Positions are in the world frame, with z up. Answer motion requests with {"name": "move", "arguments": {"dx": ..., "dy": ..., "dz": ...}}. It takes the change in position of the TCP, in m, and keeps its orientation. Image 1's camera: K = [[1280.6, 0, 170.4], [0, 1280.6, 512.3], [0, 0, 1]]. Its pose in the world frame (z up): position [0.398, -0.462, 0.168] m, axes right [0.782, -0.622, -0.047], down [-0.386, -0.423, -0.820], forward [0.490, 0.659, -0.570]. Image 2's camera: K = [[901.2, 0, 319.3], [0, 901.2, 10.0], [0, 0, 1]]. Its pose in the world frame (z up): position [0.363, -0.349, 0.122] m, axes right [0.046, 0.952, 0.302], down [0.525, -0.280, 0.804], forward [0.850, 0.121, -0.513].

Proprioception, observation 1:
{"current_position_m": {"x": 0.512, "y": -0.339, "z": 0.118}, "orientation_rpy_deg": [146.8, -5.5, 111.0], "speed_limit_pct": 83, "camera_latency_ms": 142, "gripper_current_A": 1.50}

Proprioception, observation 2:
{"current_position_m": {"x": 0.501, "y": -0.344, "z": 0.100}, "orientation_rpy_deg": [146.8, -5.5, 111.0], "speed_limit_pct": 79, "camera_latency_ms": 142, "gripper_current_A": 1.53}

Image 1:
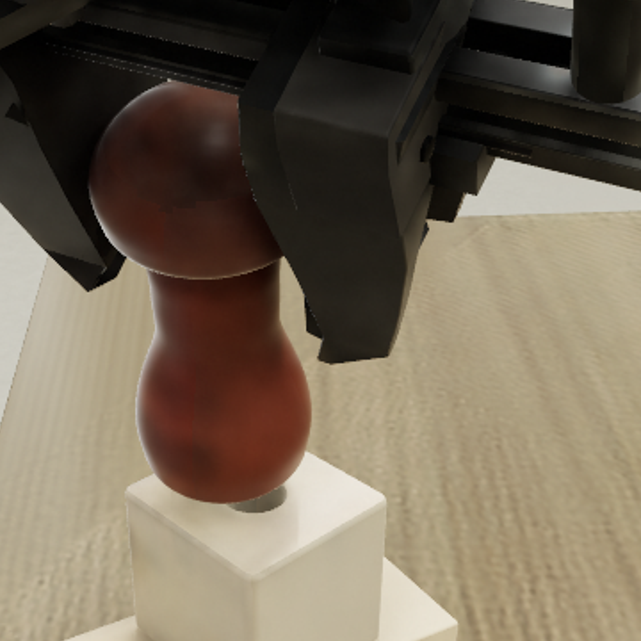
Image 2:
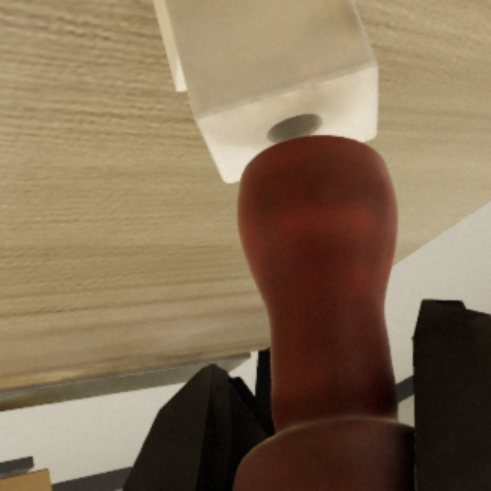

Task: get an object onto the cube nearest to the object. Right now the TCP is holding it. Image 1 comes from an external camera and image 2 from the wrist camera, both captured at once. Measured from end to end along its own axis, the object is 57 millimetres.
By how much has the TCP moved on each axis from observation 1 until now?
{"x": -0.011, "y": -0.005, "z": -0.018}
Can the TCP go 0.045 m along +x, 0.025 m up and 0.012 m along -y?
{"name": "move", "arguments": {"dx": 0.045, "dy": -0.012, "dz": 0.025}}
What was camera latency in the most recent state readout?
142 ms
